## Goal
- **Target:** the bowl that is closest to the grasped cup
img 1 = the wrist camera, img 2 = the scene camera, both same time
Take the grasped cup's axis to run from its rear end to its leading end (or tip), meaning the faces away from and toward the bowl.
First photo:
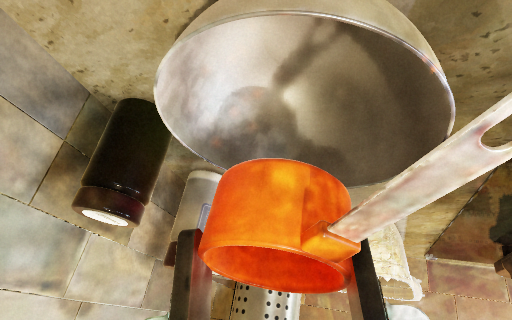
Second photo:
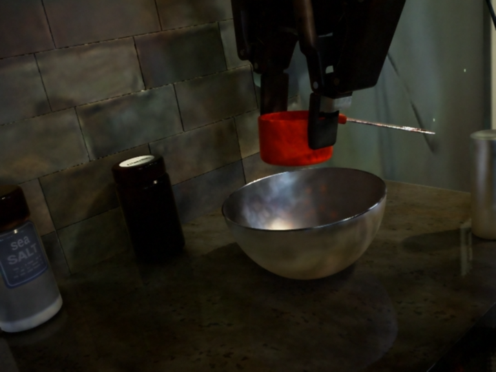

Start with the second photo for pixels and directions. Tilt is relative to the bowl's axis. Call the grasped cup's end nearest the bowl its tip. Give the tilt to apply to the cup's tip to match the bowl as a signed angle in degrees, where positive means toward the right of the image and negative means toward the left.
+6.3°
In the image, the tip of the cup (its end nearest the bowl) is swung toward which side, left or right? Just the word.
left
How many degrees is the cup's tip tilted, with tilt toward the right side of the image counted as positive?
-6.3°
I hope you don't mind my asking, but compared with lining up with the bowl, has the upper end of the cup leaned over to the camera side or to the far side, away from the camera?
Far side
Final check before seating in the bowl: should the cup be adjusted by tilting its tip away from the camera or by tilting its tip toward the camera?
It should be adjusted by tilting its tip 3.5° away from the camera.
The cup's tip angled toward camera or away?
toward
